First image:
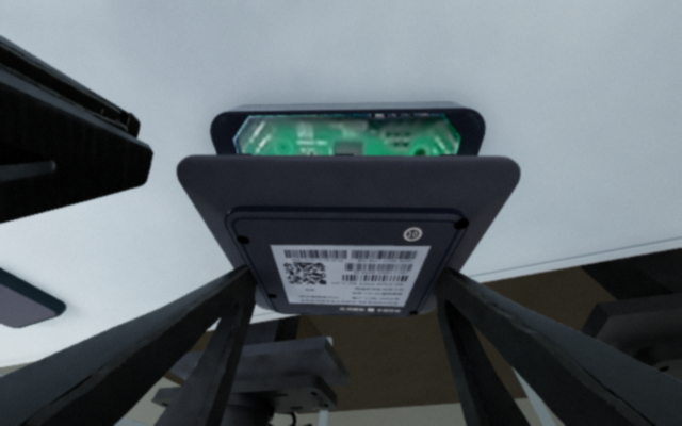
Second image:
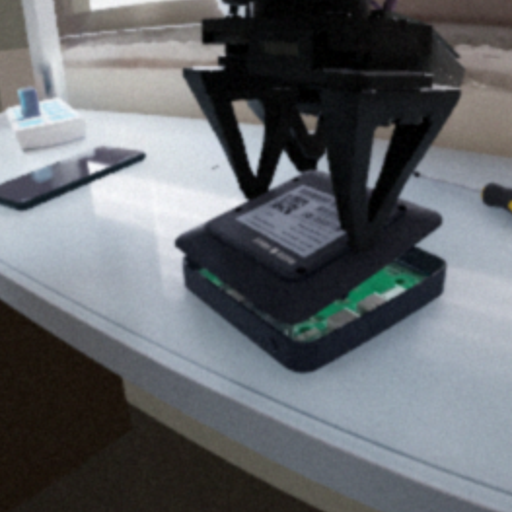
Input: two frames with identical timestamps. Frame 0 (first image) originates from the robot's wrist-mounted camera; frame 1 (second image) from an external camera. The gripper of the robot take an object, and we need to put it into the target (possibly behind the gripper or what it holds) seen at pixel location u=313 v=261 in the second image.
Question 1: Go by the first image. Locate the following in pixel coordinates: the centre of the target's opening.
[345, 225]
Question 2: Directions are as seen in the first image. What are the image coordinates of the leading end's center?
[344, 255]
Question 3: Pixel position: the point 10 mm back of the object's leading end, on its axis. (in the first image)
[344, 274]
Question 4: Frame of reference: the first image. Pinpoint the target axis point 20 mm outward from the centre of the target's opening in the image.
[345, 253]
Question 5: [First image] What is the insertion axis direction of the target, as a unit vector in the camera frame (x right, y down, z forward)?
[0.03, -0.57, 0.82]
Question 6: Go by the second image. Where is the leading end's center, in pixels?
[305, 236]
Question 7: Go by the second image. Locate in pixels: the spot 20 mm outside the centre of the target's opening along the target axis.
[313, 227]
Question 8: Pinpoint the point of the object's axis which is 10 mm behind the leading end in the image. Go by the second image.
[303, 220]
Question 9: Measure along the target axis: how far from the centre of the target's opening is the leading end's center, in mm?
16.3 mm
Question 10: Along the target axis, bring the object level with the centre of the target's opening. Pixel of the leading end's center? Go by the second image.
[305, 264]
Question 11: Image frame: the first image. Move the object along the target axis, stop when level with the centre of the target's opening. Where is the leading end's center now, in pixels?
[345, 233]
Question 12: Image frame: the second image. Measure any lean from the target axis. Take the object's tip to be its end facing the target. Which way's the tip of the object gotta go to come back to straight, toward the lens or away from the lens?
Toward
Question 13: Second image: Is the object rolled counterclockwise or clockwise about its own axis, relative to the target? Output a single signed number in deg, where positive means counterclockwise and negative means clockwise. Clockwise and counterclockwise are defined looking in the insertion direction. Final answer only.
-1
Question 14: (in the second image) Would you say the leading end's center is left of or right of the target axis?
left
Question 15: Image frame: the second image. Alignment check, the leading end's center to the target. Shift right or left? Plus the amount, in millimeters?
4.1 mm right
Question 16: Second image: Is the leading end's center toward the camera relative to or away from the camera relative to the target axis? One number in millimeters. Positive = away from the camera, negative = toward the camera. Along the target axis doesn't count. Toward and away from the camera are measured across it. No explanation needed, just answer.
-3.3
